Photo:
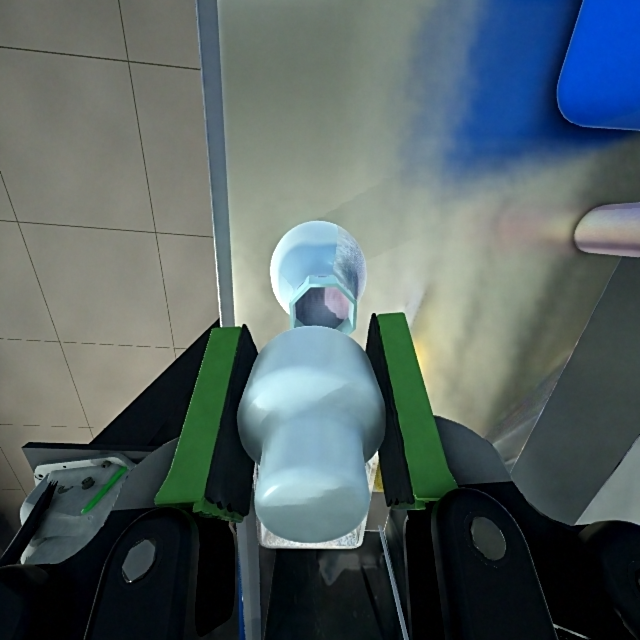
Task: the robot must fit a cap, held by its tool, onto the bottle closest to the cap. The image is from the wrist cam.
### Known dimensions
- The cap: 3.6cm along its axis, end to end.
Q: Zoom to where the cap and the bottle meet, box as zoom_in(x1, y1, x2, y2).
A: zoom_in(170, 280, 500, 610)
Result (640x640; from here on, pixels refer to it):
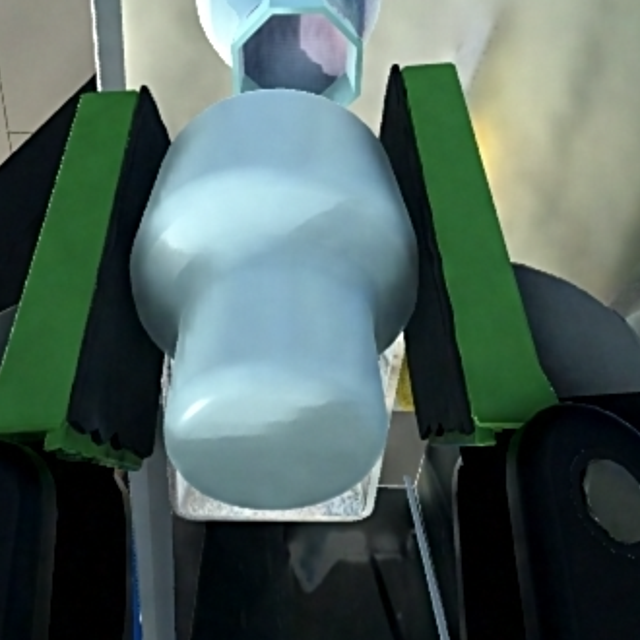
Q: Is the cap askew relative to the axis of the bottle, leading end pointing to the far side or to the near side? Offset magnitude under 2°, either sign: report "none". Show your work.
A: Leading end at (276, 188)
30 mm back along its center line: (276, 381)
If it were straight, that would be at (276, 376)
The difference has a component of 4.9 px to the far side
At about 7.48 px/mm, that's 4.9 / 7.48 = 0.7 mm
Its back end leans asin(0.7 / 30) = 1° that way, so its leading end points to the near side
Final answer: none
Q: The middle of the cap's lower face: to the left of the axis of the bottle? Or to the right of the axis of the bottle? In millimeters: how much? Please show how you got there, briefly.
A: Leading end at (276, 188), bottle at (297, 71)
Gap along the axis ≈ 30.9 mm
Pushed straight on, it lands at (277, 104)
Its miss has a component of 21.5 px left
Scale that way ≈ 4.71 px/mm
Offset = 21.5 / 4.71 = 4.6 mm
Final answer: left, 4.6 mm
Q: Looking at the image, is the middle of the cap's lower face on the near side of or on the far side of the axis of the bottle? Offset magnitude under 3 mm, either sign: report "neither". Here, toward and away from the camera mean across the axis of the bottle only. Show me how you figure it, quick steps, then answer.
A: Leading end at (276, 188), bottle at (297, 71)
Gap along the axis ≈ 30.9 mm
Pushed straight on, it lands at (277, 104)
Its miss has a component of 31.8 px to the far side
Scale that way ≈ 4.35 px/mm
Offset = 31.8 / 4.35 = 7.3 mm
Final answer: far side
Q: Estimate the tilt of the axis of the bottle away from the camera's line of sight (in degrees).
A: 21°
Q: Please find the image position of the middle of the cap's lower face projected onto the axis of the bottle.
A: (305, 145)
